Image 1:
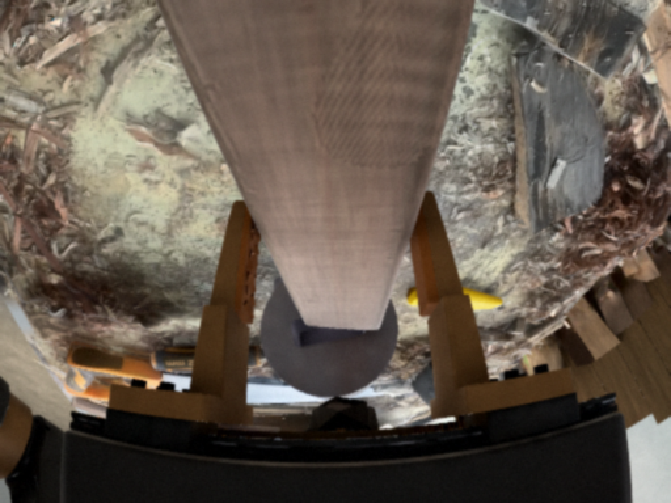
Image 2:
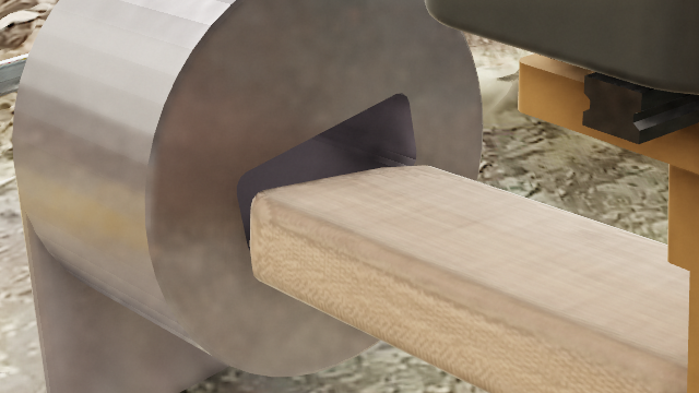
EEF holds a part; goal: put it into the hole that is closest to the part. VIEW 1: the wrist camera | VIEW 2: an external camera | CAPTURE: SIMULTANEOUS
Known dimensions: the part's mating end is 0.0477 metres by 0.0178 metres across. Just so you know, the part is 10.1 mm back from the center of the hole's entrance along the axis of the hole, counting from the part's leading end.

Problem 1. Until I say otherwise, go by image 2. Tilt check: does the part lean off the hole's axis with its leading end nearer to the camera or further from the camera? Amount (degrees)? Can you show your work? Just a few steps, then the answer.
Leading end at (322, 211)
50 mm back along its center line: (491, 276)
If it were straight, that would be at (493, 279)
The difference has a component of 2.9 px nearer to the camera
At about 3.55 px/mm, that's 2.9 / 3.55 = 0.8 mm
Its back end leans asin(0.8 / 50) = 1° that way, so its leading end points further from the camera
Answer: 1° further
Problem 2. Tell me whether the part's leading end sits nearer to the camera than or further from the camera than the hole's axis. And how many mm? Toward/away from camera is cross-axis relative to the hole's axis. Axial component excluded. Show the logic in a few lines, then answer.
Image 2: leading end at (322, 211), hole at (331, 172)
Image 1: leading end at (343, 317), hole at (328, 327)
Let g be the gap along the axis, d the offset away from image 2's camera, and s the offset downward in image 2
s ≈ 8.4 mm
In image 2 it looks 1.1 mm out along the axis: 0.67 g + 0.74 d - 0.01 s = 1.1
In image 1 it looks 11.2 mm across the axis (right is positive): -0.68 d + 0.73 s = 11.2
Solving: g = 10.0 mm, d = -7.5 mm
Answer: 7.5 mm nearer
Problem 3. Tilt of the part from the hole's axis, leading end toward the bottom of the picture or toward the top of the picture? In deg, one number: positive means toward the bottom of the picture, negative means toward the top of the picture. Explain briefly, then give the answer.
Leading end at (322, 211)
50 mm back along its center line: (491, 276)
If it were straight, that would be at (493, 279)
The difference has a component of 2.6 px toward the top of the picture
At about 5.46 px/mm, that's 2.6 / 5.46 = 0.5 mm
Its back end leans asin(0.5 / 50) = 1° that way, so its leading end points toward the bottom of the picture
Answer: +1
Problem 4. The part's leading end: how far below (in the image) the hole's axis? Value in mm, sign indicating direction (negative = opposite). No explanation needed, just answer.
+8.4
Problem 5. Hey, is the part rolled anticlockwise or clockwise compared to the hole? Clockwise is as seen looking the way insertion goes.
Clockwise
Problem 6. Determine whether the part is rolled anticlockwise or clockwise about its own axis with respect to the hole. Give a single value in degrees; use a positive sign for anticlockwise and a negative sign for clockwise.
-16
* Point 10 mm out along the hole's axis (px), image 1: (327, 323)
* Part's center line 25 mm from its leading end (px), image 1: (342, 307)
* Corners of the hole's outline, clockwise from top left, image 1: (290, 320), (361, 306), (367, 333), (294, 348)
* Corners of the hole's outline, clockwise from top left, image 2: (231, 179), (406, 88), (420, 166), (251, 260)
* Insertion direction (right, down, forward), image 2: [-0.64, -0.24, 0.73]
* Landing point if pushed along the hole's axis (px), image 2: (292, 199)
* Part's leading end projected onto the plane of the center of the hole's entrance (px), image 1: (344, 321)
